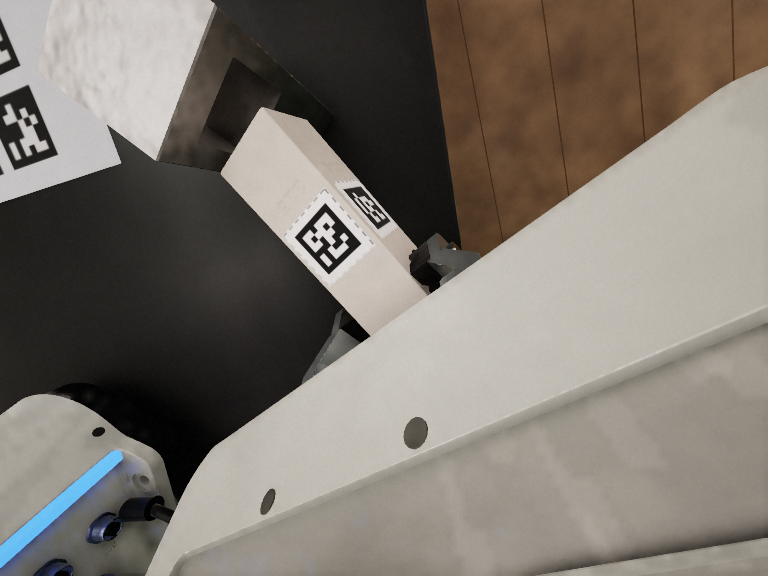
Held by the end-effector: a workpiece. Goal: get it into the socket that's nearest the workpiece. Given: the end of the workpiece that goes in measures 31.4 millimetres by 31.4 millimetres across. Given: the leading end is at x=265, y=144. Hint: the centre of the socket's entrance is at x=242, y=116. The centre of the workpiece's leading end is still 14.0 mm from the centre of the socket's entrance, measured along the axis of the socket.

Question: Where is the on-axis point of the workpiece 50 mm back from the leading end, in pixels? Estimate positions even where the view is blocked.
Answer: x=347, y=237
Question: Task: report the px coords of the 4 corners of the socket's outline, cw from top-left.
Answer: x=233, y=56, x=281, y=92, x=249, y=158, x=196, y=143
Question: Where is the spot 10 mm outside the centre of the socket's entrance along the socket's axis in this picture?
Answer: x=262, y=130
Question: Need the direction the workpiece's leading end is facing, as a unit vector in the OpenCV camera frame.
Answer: [-0.66, -0.74, -0.11]
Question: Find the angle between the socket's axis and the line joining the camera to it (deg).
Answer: 55°
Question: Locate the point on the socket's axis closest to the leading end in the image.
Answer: x=270, y=136
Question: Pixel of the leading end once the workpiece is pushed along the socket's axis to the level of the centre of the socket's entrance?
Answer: x=237, y=123
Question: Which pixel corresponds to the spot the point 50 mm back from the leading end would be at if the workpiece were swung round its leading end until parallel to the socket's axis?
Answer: x=362, y=218
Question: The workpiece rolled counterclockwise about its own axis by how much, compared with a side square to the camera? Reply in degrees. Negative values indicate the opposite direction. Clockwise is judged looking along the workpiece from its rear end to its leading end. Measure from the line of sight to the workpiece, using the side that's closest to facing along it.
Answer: 25
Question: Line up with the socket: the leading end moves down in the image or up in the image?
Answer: Up
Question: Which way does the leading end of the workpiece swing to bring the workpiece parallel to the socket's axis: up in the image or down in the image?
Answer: Down
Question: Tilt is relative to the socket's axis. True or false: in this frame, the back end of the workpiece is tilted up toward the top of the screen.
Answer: False
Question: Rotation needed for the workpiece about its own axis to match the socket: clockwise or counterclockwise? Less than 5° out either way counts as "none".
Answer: Clockwise
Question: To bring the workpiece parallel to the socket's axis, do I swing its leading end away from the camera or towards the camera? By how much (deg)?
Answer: Away, 4°
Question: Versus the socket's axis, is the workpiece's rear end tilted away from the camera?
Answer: Yes
